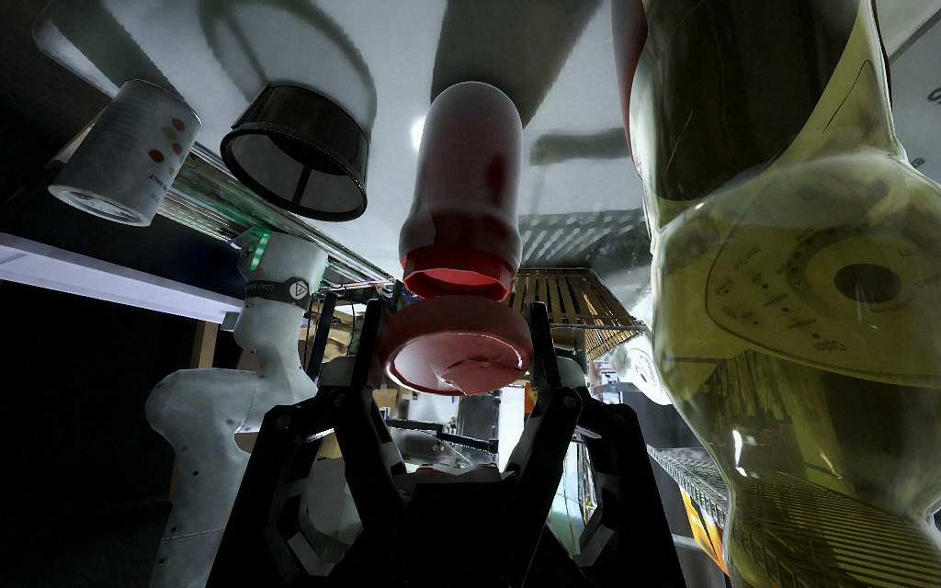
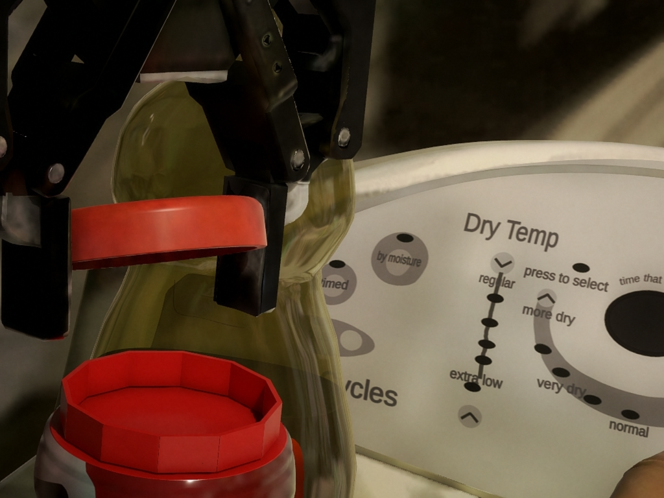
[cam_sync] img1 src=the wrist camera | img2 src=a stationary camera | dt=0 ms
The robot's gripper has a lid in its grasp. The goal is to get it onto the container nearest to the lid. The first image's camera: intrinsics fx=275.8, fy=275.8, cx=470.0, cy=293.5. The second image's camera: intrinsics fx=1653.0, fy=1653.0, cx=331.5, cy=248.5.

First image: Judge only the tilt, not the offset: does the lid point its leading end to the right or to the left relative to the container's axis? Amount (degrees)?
5.3° left
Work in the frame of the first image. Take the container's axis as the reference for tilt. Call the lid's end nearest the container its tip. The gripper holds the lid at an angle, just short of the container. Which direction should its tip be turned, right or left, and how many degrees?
Right, 5.3 degrees
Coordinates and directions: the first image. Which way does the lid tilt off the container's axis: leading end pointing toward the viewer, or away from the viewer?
away
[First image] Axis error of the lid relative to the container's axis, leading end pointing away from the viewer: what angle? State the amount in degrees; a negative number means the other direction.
22.3
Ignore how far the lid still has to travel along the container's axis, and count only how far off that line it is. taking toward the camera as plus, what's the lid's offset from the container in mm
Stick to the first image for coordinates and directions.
+18.3 mm
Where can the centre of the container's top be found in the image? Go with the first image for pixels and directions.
(456, 290)
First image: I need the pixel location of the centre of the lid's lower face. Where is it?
(457, 341)
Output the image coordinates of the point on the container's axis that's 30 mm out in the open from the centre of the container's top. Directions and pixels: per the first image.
(450, 345)
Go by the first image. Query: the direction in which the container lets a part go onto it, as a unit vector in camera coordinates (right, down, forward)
[0.09, -0.94, 0.33]
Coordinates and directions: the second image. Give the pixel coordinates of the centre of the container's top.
(172, 390)
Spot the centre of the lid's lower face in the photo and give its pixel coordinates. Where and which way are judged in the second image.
(146, 259)
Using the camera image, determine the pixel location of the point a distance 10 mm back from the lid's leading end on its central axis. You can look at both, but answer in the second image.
(143, 223)
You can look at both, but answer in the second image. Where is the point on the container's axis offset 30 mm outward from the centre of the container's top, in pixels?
(180, 284)
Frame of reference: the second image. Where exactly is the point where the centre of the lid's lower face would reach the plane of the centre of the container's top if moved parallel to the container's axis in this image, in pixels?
(139, 365)
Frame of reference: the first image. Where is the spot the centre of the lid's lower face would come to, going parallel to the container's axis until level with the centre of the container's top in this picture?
(463, 278)
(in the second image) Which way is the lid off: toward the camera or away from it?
Away from the camera, 16.1 mm.
